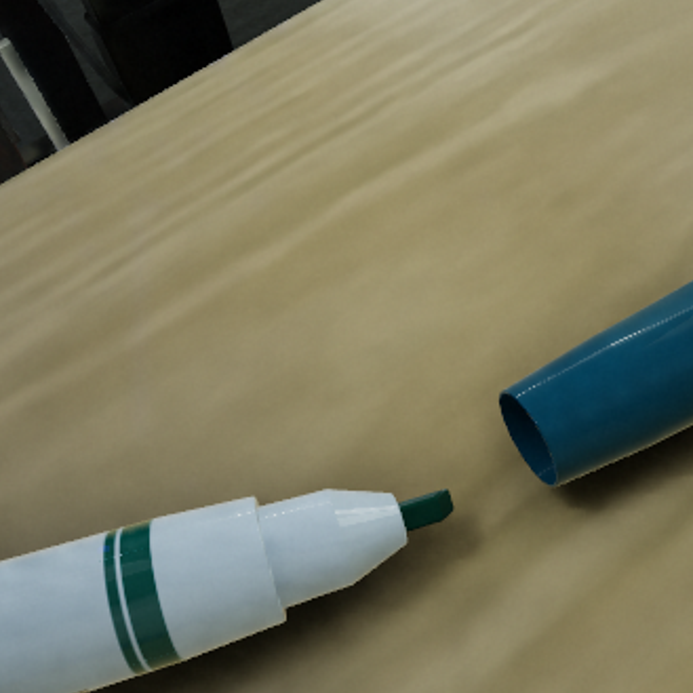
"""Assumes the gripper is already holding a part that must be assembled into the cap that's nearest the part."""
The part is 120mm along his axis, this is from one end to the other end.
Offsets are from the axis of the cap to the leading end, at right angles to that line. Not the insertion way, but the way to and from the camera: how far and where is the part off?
2 mm too far from the camera

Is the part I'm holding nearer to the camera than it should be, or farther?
It's farther than it should be.

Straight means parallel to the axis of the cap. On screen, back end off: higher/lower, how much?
Higher, 10°

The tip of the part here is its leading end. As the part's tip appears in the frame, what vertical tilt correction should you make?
Tip tilted up
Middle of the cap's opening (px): (526, 438)
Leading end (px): (453, 500)
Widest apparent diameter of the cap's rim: 104 px
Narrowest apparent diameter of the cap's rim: 27 px
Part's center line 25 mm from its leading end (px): (266, 556)
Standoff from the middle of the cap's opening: 12 mm
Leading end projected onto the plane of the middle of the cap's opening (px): (532, 459)
